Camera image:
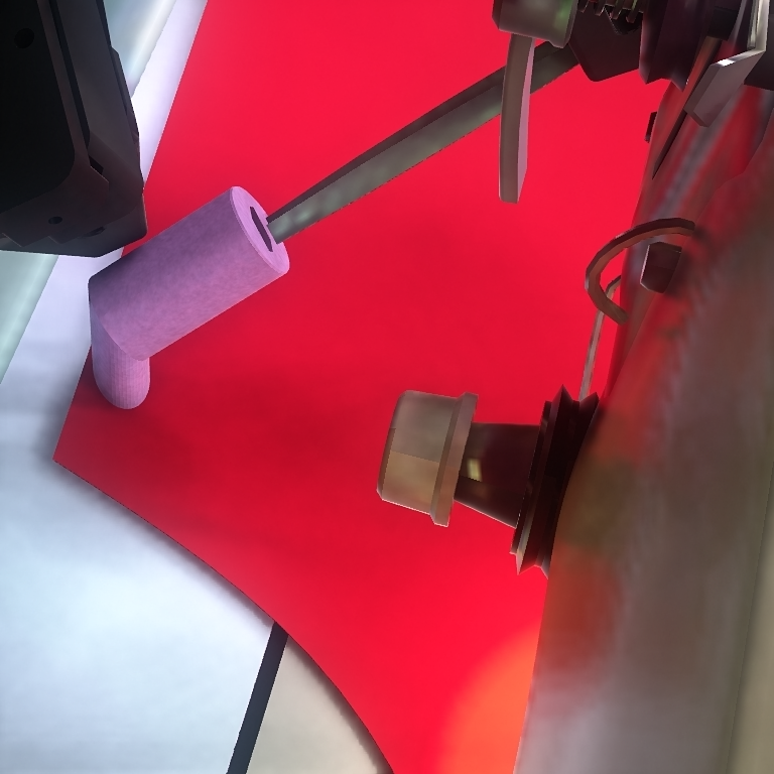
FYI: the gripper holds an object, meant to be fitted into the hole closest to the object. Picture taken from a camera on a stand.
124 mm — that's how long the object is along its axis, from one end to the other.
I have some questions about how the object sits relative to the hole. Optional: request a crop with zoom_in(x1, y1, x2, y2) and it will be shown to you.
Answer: zoom_in(230, 130, 400, 300)
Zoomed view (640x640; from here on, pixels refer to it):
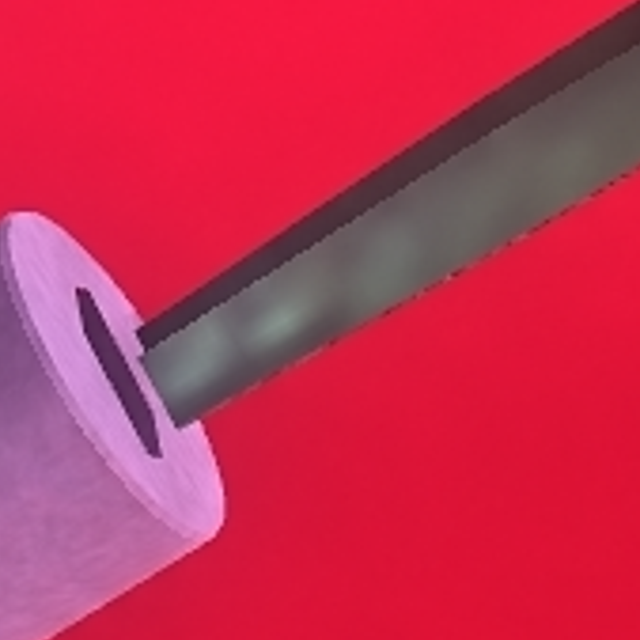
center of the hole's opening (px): (118, 372)
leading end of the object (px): (152, 383)
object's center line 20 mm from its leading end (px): (433, 211)
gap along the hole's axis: 1.9 mm
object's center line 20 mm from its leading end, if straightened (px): (426, 212)
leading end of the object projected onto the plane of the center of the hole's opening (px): (126, 399)
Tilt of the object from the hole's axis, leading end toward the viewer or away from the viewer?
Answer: toward
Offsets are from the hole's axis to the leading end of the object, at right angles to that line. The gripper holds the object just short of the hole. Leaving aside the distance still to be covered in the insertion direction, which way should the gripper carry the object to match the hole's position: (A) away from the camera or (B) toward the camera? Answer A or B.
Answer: A
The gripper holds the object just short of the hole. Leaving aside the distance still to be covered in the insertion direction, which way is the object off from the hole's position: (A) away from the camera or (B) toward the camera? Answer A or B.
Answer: B
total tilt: 8 degrees
